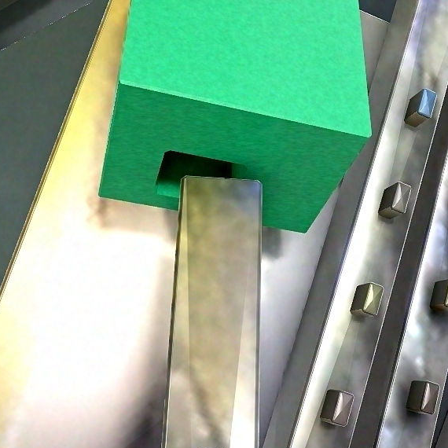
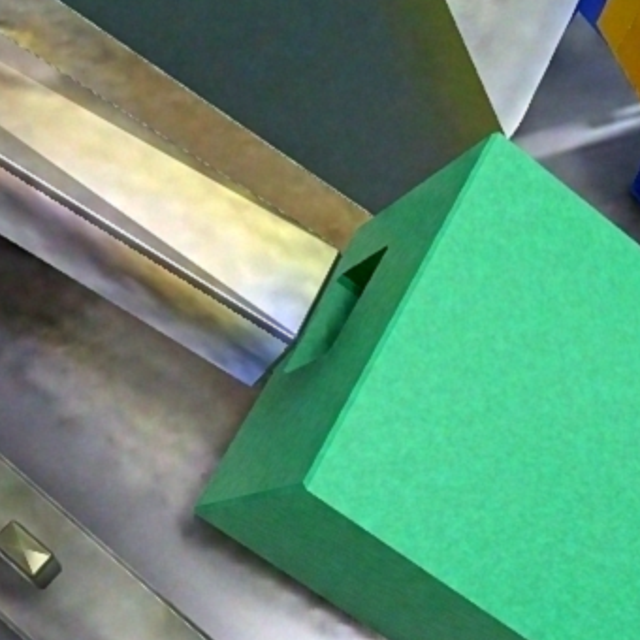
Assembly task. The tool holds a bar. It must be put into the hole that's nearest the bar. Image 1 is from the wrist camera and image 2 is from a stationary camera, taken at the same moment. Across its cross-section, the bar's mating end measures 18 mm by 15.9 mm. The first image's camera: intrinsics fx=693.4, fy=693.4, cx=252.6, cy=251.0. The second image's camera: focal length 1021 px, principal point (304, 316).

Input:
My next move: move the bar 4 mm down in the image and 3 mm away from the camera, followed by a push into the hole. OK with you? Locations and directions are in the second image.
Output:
Not yet. That move goes the wrong way. Swing the bar's back end 4° up in the image and 5° towards the camera, pivoting on its leading end. Turn it 11° clockwise, as seen from its back end. Shift the bar 4 mm up in the image and 3 mm away from the camera. Then guide it straight in.
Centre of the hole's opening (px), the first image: (199, 179)
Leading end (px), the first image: (220, 193)
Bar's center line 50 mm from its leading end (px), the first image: (210, 411)
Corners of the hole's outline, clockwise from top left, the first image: (165, 149), (248, 165), (229, 207), (152, 193)
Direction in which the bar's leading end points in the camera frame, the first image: [0.02, -0.90, 0.43]
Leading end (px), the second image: (300, 321)
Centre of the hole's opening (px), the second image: (334, 311)
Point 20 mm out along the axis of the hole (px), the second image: (220, 228)
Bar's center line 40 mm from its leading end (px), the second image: (48, 164)
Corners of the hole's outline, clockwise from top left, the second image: (339, 275), (390, 242), (328, 352), (280, 376)
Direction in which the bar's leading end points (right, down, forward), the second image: [0.84, 0.53, 0.12]
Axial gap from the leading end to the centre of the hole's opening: 4 mm
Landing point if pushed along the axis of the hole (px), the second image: (322, 336)
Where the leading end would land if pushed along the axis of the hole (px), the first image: (220, 180)
